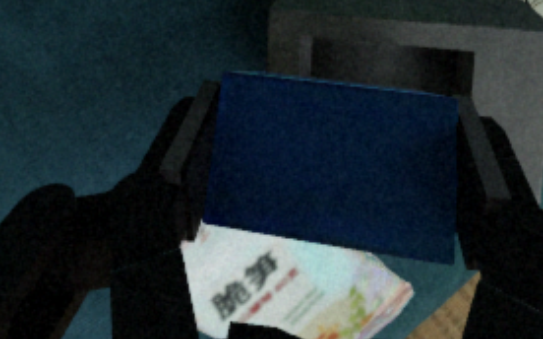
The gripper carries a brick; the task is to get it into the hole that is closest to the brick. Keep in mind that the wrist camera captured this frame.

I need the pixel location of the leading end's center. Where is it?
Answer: (329, 130)

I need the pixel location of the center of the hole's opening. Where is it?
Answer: (381, 94)

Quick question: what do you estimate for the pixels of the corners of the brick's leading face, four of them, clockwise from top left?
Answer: (254, 70), (415, 89), (410, 196), (242, 172)

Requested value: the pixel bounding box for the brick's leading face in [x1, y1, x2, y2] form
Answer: [242, 70, 415, 196]

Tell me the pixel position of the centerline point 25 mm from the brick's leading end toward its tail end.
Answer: (328, 139)

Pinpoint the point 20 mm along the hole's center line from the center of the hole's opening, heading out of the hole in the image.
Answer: (380, 118)

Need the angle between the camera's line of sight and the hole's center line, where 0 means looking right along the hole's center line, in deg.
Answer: 25

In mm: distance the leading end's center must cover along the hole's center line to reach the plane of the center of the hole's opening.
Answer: 14 mm

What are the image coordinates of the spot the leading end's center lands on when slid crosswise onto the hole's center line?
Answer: (380, 110)

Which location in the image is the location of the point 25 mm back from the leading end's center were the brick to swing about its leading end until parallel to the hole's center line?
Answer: (320, 168)

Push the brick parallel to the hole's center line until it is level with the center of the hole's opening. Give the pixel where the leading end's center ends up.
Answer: (333, 113)

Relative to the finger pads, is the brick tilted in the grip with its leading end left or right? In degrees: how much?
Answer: 0°

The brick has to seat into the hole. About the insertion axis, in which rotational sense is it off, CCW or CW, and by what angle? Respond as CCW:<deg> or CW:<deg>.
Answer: CW:2

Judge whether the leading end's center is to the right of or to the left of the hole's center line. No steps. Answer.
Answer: left

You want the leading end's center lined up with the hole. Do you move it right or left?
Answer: right

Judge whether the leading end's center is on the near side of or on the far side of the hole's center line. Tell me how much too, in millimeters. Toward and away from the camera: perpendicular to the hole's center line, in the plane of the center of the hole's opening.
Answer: 12 mm to the far side

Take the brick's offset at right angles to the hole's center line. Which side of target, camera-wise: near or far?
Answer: Far.

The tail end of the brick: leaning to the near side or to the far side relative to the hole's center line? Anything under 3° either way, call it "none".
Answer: near side

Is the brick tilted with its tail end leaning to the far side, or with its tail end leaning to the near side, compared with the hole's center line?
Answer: near side
